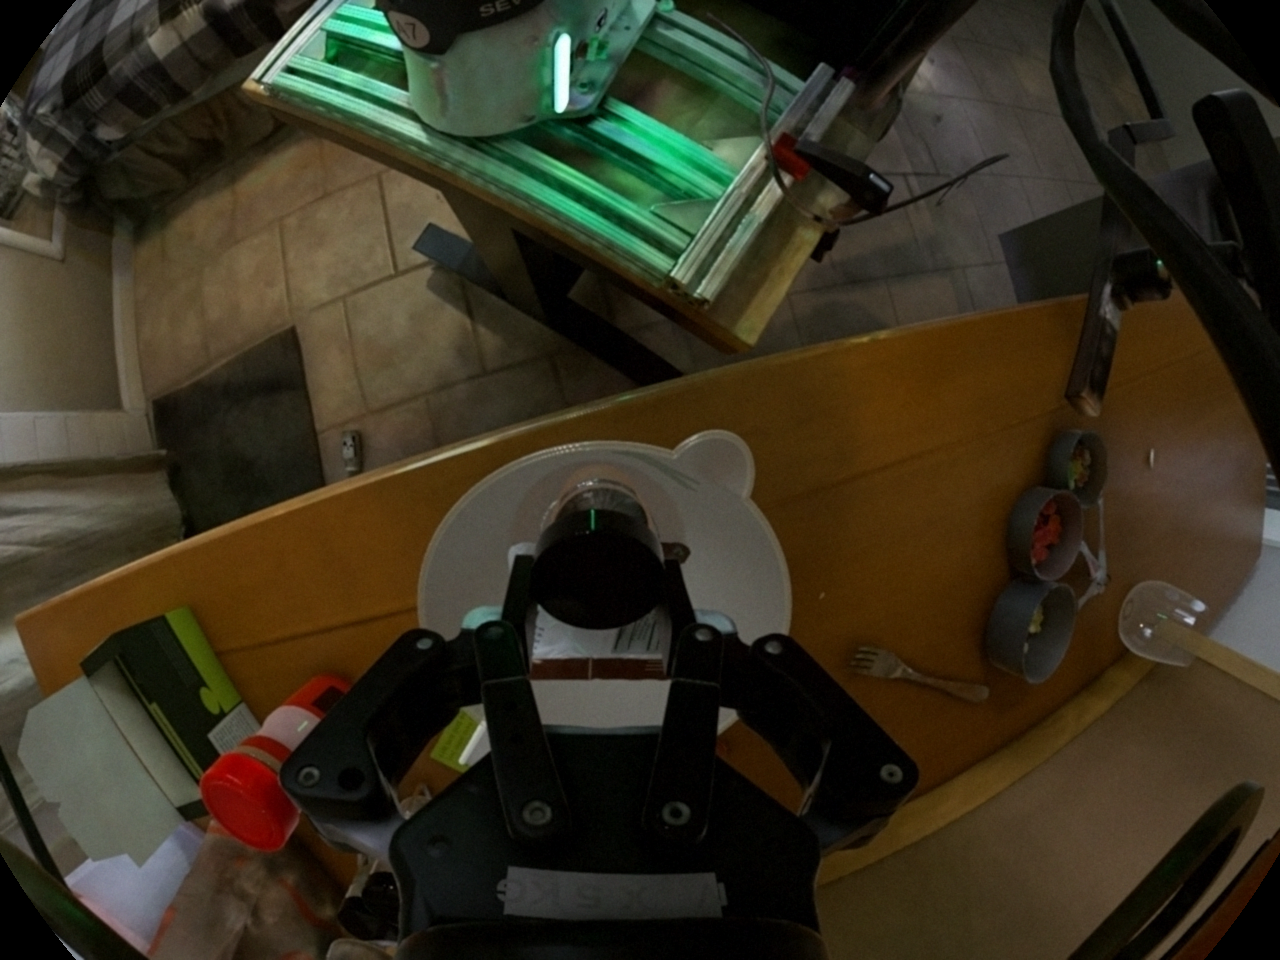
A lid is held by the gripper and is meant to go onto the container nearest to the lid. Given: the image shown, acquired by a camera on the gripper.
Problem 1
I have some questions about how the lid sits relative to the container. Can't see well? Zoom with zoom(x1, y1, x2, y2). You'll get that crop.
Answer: zoom(530, 410, 740, 620)
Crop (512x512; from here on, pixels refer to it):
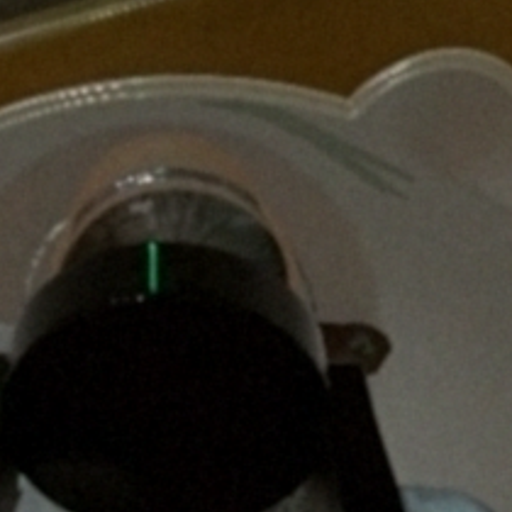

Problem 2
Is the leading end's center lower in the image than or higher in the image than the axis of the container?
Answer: Lower

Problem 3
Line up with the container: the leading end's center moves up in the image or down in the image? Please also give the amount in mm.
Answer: 2.6 mm up

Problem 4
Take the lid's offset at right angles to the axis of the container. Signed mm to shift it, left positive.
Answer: -2.0 mm

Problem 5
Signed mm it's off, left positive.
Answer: 2.0 mm

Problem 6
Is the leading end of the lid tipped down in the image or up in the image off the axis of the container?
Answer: Up

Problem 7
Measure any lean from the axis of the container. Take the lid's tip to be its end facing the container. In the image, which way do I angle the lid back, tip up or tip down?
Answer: Tip down

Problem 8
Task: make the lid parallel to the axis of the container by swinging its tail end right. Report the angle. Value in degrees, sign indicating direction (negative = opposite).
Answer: +1

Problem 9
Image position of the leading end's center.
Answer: [165, 369]

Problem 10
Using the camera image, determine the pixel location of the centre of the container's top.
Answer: [173, 294]

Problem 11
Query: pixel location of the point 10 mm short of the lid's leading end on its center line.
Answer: [166, 417]

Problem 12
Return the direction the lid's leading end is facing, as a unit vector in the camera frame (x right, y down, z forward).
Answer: [-0.07, -0.53, 0.85]

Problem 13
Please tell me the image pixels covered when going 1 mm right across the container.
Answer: 5.9

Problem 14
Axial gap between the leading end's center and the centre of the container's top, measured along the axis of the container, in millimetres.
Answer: Hard to tell from nearly end-on: about 30 to 52 mm. A side view would settle it.

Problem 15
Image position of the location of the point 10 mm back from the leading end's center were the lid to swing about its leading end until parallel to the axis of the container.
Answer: [167, 389]

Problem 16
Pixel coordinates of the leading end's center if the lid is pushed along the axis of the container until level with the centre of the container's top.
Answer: [162, 308]
